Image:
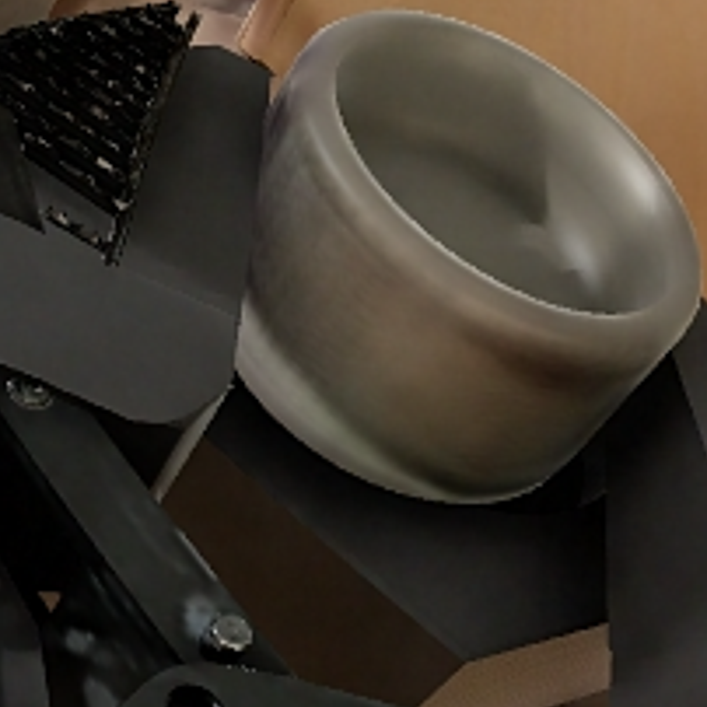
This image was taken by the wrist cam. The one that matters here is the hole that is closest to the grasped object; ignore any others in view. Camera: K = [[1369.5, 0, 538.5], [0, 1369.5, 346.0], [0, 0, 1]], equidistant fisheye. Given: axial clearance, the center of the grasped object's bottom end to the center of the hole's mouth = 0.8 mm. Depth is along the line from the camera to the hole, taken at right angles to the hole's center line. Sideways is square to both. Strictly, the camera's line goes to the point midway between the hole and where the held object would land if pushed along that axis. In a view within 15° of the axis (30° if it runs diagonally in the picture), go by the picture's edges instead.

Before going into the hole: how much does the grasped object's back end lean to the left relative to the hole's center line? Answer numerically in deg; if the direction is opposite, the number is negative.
0
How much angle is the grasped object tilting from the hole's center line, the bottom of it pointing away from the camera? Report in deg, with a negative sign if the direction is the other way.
0
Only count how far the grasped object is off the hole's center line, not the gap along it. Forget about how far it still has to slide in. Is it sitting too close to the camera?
Yes
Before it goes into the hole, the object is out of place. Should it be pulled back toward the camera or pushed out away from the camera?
Pushed out
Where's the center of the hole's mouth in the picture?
(462, 339)
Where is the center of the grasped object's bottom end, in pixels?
(389, 336)
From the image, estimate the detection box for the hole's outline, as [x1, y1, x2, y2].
[273, 187, 633, 514]
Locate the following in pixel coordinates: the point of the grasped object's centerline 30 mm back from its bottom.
(494, 192)
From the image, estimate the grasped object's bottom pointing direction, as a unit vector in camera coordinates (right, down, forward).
[-0.52, 0.63, 0.57]
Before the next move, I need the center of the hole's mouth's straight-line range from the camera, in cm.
20.8 cm
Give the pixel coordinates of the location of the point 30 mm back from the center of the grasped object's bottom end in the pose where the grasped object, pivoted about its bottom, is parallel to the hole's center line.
(495, 194)
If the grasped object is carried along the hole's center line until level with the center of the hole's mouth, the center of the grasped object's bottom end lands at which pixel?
(386, 340)
